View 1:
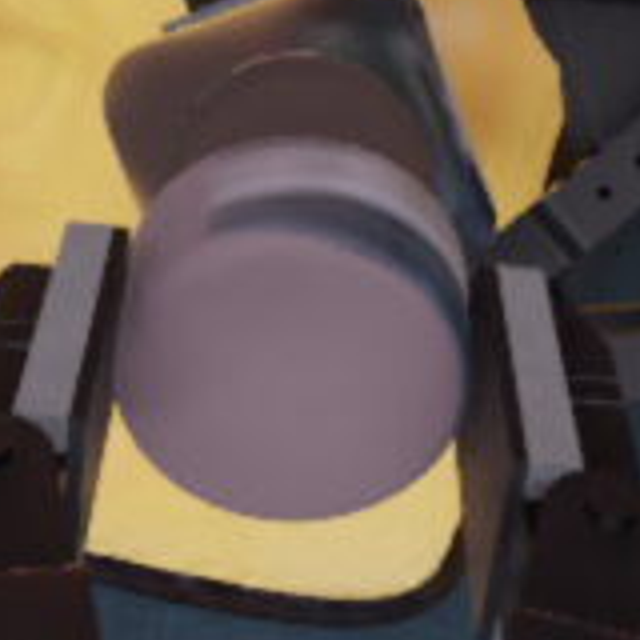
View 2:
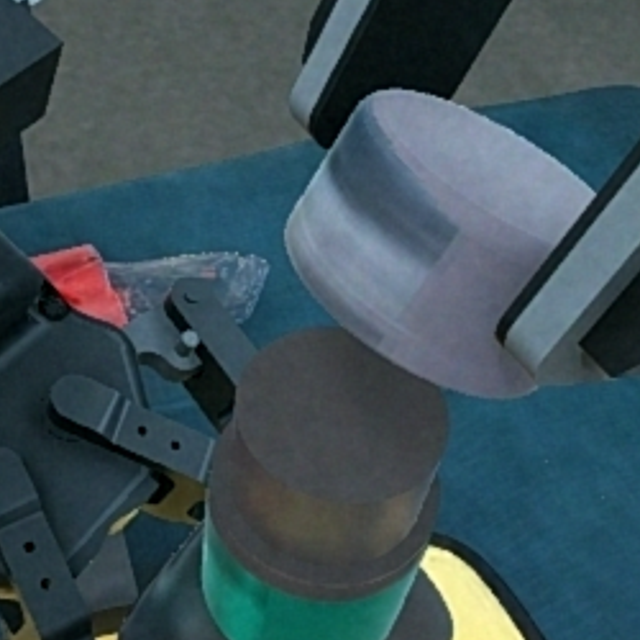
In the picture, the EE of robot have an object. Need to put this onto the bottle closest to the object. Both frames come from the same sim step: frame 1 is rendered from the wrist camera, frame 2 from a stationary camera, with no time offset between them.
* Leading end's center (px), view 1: (296, 283)
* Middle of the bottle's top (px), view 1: (300, 199)
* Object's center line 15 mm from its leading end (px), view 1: (292, 358)
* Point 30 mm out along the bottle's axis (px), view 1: (297, 219)
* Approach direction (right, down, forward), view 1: [-0.02, -0.01, 1.00]
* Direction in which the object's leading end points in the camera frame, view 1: [0.00, -0.45, 0.89]
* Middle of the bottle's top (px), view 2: (341, 407)
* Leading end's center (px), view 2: (413, 295)
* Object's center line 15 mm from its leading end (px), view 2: (477, 205)
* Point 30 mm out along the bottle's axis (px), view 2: (378, 269)
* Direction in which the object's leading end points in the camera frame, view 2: [-0.40, 0.74, 0.54]
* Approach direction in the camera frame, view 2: [-0.02, 0.64, 0.77]
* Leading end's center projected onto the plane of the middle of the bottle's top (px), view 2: (385, 385)
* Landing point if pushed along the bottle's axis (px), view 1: (298, 263)

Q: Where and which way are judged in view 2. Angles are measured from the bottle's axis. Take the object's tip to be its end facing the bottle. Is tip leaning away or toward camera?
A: toward

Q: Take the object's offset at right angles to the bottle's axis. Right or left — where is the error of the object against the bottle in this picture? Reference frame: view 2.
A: Right

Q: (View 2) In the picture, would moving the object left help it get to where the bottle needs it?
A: Yes

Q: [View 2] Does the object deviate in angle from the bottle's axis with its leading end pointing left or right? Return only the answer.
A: Left

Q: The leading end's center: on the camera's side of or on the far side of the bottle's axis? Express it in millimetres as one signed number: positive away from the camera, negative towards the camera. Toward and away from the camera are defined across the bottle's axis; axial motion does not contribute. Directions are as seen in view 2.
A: +6.3

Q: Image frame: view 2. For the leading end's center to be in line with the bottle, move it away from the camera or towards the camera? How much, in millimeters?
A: Towards, 6.3 mm

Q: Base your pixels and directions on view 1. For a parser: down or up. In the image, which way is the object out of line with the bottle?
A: down
